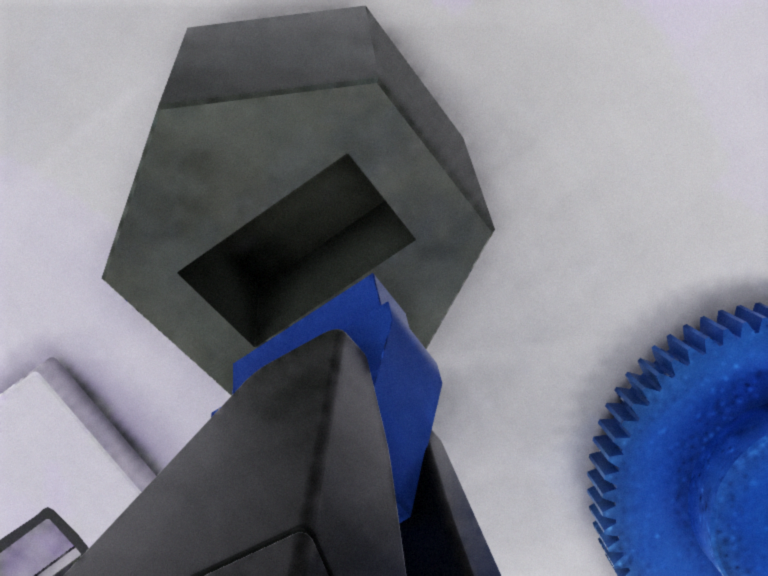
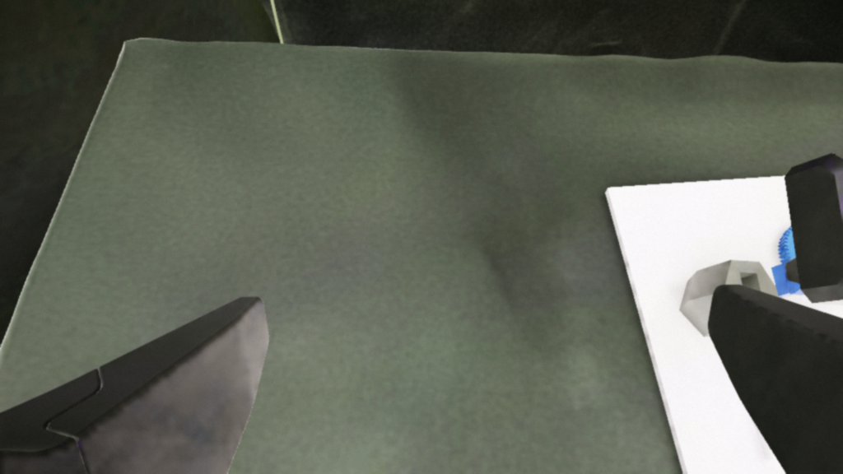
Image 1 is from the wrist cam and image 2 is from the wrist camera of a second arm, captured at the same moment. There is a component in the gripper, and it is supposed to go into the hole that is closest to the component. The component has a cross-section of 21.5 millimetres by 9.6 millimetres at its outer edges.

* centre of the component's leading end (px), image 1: x=319, y=339
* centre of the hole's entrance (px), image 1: x=298, y=256
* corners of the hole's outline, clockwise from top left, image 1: x=176, y=272, x=347, y=152, x=419, y=239, x=254, y=347
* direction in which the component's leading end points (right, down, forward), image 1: [-0.12, -0.52, 0.85]
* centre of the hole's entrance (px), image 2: x=752, y=292
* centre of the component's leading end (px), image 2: x=778, y=282
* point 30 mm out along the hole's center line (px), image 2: x=794, y=282
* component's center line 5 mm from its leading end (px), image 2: x=785, y=279
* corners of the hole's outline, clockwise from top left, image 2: x=739, y=272, x=756, y=273, x=765, y=313, x=748, y=313
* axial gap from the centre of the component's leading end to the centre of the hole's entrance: 19.1 mm
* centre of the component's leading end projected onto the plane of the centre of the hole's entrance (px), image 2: x=752, y=288
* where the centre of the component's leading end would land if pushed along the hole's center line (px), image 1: x=318, y=249
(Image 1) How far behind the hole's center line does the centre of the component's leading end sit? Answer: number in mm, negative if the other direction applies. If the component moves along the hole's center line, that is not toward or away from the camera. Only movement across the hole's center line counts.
-1.1
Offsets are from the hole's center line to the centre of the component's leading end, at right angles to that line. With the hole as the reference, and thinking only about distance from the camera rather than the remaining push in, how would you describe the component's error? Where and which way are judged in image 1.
Closer to the camera than the target
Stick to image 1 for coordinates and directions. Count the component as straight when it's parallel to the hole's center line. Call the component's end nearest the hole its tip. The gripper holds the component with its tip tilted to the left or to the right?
The tip is tilted to the left.
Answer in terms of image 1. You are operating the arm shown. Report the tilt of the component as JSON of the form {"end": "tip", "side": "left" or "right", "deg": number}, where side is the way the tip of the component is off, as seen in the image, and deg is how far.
{"end": "tip", "side": "left", "deg": 3}
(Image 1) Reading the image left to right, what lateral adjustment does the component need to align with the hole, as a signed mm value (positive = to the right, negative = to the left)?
-2.5 mm
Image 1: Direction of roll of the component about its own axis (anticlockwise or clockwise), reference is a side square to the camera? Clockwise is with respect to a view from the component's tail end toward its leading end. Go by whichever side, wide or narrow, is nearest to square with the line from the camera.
anticlockwise
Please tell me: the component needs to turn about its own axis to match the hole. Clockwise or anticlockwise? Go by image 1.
anticlockwise
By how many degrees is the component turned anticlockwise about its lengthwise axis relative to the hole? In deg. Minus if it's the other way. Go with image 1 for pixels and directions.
-2
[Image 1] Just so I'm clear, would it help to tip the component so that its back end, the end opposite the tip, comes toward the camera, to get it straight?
No
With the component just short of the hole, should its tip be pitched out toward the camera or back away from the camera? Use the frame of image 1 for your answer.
Out toward the camera
